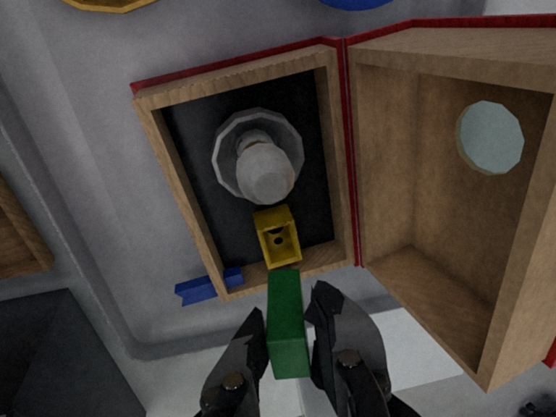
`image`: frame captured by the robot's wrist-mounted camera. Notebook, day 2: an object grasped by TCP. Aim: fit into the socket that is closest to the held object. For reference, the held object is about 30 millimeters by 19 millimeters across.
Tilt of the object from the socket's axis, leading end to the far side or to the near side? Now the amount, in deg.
far side, 5°
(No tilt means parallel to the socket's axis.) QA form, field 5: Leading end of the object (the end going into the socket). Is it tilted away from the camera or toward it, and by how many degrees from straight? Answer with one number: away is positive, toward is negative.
5°
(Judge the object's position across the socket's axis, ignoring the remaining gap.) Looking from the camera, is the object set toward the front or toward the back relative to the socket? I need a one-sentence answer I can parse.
It is set toward the front.
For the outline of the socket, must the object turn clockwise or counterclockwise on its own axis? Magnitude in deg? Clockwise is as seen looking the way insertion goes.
counterclockwise, 4°
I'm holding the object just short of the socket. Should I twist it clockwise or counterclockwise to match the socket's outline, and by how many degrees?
Counterclockwise, 4 degrees.
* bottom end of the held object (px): (286, 279)
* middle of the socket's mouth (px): (280, 245)
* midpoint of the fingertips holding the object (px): (286, 316)
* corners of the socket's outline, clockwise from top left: (260, 232), (291, 223), (299, 258), (270, 266)
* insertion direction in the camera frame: [-0.20, -0.51, 0.83]
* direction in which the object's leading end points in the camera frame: [-0.01, -0.49, 0.87]
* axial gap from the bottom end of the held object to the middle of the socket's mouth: 34.4 mm
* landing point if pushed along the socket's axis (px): (275, 245)
